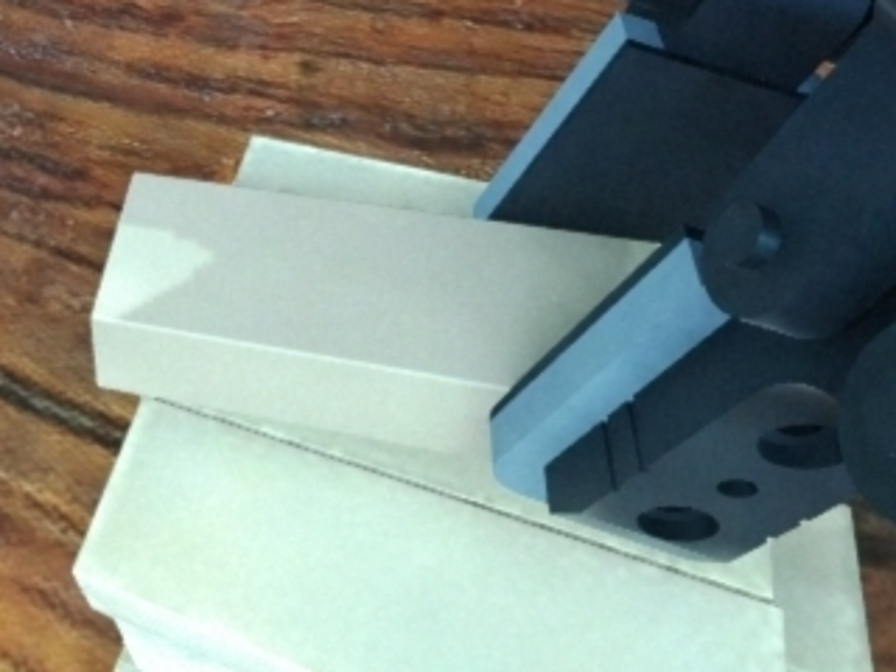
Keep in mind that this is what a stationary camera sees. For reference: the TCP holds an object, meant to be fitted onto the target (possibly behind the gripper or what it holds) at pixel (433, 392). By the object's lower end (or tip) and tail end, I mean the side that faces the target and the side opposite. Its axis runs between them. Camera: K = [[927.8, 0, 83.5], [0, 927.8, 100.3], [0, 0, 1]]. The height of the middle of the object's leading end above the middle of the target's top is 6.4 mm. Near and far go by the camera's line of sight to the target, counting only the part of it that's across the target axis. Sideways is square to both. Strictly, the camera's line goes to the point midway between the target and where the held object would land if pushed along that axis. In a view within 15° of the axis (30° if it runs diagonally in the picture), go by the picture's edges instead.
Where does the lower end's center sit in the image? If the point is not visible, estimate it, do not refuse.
(400, 357)
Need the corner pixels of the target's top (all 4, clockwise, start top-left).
(194, 246), (770, 394), (779, 605), (134, 391)
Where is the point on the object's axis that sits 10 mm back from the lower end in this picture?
(413, 310)
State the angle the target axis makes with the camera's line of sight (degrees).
28
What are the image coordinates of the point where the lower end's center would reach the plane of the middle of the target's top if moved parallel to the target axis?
(397, 381)
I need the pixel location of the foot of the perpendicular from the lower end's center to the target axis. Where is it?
(438, 369)
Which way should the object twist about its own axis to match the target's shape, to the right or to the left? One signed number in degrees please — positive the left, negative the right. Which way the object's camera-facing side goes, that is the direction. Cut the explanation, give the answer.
+10
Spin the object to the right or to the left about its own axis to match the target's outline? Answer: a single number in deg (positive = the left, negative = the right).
+10
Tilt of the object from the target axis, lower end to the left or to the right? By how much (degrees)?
4° left
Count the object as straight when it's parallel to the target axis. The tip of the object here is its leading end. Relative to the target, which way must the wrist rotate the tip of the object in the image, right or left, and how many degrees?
Right, 4 degrees
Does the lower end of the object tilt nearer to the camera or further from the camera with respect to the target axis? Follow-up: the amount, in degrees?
7° nearer
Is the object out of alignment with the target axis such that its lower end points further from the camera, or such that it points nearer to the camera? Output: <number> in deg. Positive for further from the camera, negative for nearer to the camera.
-7
